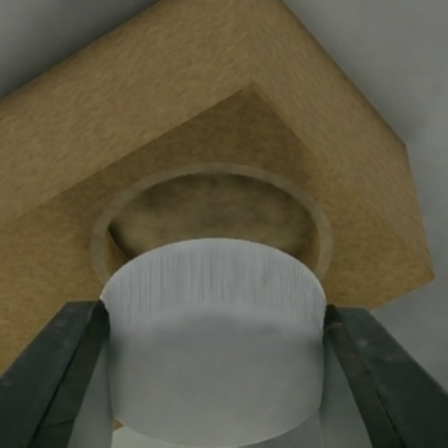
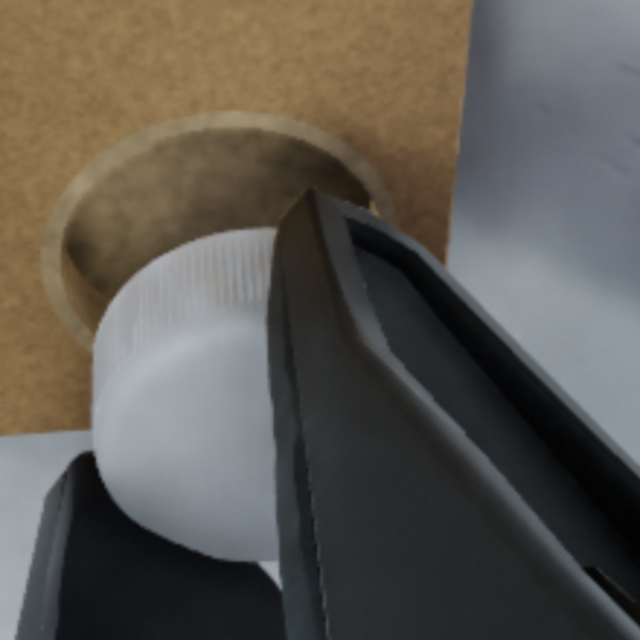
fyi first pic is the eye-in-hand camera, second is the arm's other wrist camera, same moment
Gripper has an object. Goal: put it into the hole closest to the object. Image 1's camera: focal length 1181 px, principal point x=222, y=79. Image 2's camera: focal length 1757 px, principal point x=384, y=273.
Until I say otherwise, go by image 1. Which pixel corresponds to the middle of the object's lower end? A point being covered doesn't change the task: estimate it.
x=212, y=310
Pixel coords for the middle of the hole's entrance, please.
x=212, y=251
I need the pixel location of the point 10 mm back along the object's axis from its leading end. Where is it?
x=214, y=380
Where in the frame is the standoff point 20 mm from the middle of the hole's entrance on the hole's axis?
x=215, y=375
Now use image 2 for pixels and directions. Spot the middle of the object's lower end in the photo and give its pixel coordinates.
x=260, y=358
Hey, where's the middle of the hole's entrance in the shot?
x=223, y=258
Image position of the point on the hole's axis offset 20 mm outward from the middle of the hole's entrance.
x=245, y=415
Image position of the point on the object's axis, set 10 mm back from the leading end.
x=266, y=439
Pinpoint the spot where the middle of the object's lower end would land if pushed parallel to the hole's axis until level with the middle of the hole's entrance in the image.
x=246, y=267
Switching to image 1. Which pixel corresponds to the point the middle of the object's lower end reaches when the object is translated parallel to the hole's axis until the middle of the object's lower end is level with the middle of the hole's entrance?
x=210, y=239
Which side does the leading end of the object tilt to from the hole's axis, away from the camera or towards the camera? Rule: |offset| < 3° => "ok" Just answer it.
towards
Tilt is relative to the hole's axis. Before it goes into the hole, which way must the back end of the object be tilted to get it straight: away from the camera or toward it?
The back end must be tilted 4° toward the camera.
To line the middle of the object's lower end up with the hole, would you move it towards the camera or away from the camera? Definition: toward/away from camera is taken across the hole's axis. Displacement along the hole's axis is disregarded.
away
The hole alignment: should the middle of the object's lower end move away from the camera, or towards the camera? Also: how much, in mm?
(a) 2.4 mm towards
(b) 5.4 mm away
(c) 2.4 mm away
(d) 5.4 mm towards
c
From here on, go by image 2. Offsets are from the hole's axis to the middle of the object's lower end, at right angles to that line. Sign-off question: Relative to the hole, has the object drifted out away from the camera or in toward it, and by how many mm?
Out away from the camera, 1.5 mm
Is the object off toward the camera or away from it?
away
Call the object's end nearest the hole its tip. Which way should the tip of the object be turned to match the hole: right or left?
Left
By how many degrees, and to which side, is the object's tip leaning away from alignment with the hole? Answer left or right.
3 degrees, right
